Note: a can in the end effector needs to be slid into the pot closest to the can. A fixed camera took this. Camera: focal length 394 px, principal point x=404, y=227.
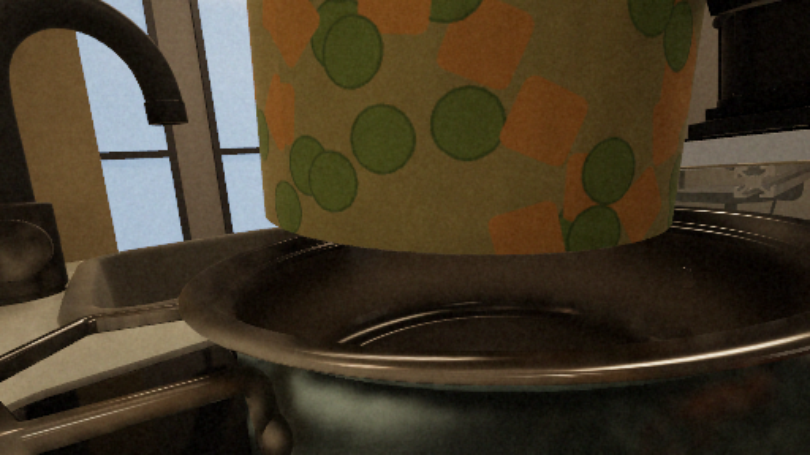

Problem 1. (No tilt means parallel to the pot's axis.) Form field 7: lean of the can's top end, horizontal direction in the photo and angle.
Right, 6°

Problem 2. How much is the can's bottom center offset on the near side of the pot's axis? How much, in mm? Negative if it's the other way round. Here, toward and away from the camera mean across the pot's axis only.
+2.2

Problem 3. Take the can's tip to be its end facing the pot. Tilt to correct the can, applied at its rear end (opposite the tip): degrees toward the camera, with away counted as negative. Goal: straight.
-5°

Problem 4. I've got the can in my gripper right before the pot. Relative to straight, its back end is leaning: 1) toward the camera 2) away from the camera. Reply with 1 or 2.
1
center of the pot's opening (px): x=483, y=235
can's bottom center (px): x=455, y=203
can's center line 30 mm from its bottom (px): x=460, y=21
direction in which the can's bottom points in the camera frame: [0.00, 0.97, 0.23]
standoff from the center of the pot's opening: 6.6 mm
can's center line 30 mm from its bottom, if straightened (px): x=442, y=27
